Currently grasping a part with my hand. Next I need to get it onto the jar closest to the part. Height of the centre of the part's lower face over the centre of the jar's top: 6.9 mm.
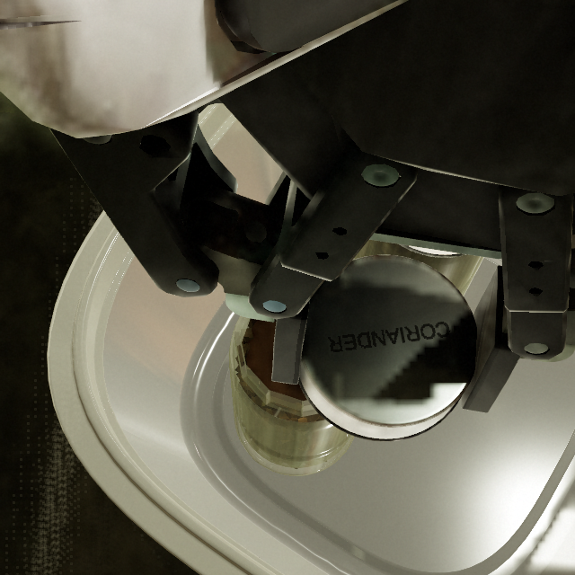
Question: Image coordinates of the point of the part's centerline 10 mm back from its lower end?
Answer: x=386, y=342
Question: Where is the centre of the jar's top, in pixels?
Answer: x=306, y=335
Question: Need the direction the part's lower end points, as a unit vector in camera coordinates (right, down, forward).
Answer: [-0.03, 0.36, 0.93]
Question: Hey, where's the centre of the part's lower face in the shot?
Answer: x=381, y=354
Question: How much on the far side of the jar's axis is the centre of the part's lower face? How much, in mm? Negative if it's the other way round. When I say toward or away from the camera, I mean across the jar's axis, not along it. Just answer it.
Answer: -2.7
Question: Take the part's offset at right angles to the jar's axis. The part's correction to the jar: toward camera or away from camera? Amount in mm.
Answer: Away from camera, 2.7 mm.
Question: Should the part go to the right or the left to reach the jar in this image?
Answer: The left
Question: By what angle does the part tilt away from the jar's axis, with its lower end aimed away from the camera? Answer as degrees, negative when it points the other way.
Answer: 1
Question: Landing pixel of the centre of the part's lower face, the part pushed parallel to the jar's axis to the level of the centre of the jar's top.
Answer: x=378, y=363
